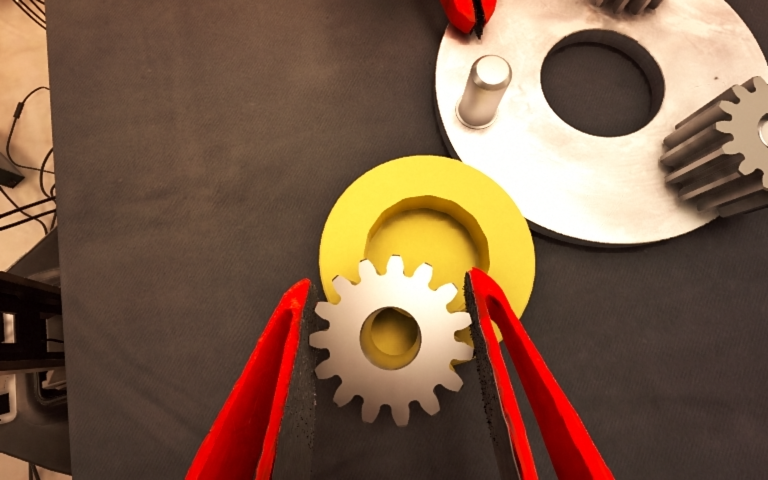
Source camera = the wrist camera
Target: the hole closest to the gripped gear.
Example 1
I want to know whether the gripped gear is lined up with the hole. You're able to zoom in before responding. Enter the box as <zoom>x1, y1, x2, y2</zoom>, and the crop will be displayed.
<zoom>90, 20, 550, 480</zoom>
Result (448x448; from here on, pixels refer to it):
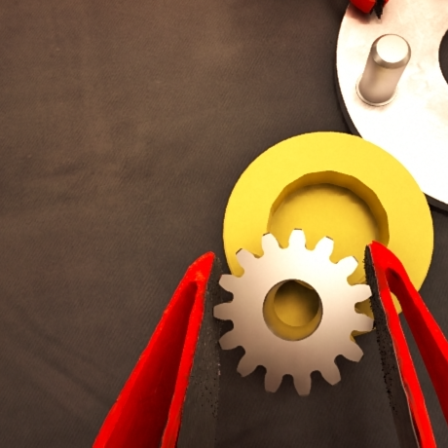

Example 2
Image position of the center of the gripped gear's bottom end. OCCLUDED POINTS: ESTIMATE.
(296, 302)

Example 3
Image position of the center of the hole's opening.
(327, 228)

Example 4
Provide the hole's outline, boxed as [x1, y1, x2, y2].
[266, 171, 389, 291]

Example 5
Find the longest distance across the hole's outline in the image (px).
123 px

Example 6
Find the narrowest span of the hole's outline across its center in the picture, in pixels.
119 px

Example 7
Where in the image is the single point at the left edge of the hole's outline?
(266, 229)

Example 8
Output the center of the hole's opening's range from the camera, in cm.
12.8 cm

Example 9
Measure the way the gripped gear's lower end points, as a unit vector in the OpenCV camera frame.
[0.07, 0.17, 0.98]

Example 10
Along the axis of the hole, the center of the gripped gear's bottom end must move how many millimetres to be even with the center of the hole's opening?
Unclear from nearly end-on: roughly 0 to 8 mm. A look from the side would settle it.

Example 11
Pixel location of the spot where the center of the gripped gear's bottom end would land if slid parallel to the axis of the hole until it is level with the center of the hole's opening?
(296, 302)

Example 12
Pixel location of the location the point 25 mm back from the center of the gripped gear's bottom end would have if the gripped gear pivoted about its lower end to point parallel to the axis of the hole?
(296, 304)

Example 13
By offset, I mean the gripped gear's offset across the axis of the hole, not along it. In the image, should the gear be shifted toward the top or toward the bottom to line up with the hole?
Toward the top

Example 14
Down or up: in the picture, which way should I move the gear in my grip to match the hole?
up

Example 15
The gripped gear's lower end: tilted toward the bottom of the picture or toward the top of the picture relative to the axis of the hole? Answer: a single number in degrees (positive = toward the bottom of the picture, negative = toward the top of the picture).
-3

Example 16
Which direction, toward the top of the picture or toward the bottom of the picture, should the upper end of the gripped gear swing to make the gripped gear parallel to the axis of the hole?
Up

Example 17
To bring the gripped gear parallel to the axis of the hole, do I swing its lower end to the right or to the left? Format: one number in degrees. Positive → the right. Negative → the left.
-2

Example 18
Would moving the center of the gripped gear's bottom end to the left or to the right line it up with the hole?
Right

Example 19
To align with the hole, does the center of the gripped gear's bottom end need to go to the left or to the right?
Right
